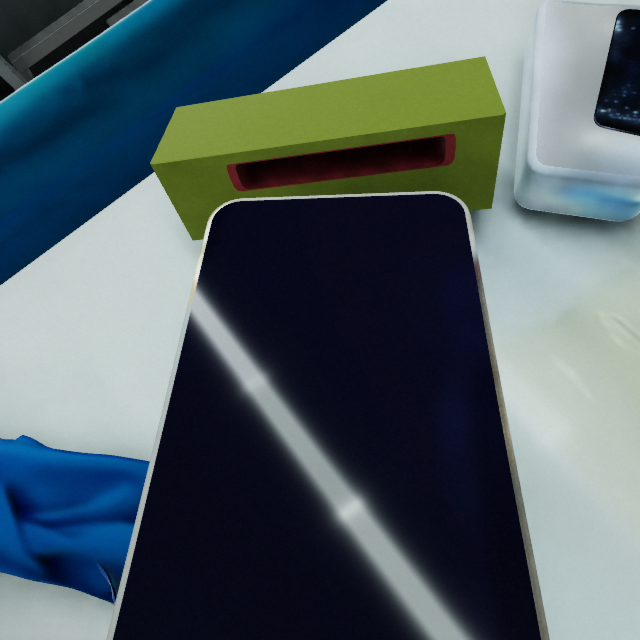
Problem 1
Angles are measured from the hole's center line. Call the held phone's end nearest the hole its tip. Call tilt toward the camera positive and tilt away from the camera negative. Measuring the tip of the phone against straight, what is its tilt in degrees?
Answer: +4.9°
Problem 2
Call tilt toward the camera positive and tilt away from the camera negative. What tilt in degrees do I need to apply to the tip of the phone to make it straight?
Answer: -4.9°
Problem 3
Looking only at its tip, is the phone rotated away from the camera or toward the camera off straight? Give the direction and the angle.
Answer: Toward the camera, 4.9°
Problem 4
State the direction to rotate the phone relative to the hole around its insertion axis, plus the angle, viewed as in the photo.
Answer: counterclockwise, 5.6°
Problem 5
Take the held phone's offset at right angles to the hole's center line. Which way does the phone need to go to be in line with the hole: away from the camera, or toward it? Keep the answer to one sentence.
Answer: It needs to go away from the camera.
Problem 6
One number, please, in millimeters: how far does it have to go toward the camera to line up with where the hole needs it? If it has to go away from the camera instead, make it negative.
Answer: -9.9 mm
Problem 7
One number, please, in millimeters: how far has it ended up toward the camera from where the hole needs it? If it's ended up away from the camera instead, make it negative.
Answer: +9.9 mm
